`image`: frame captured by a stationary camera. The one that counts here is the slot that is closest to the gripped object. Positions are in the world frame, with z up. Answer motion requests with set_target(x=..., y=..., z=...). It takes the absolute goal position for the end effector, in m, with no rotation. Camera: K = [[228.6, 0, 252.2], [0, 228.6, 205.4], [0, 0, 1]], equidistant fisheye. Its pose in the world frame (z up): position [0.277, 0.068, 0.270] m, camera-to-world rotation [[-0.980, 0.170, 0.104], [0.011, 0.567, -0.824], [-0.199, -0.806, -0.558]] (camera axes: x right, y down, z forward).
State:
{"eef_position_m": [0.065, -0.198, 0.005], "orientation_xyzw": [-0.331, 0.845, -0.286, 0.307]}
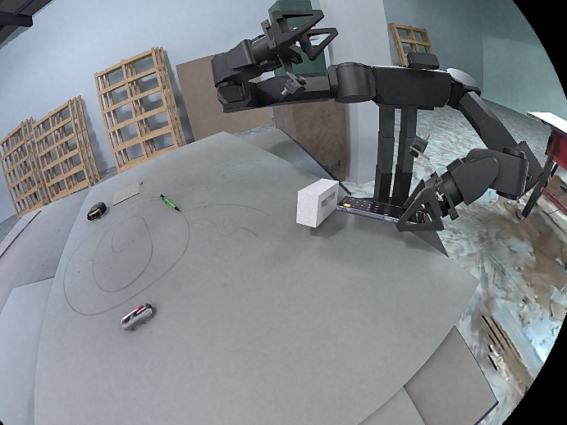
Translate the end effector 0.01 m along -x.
set_target(x=0.055, y=-0.198, z=0.005)
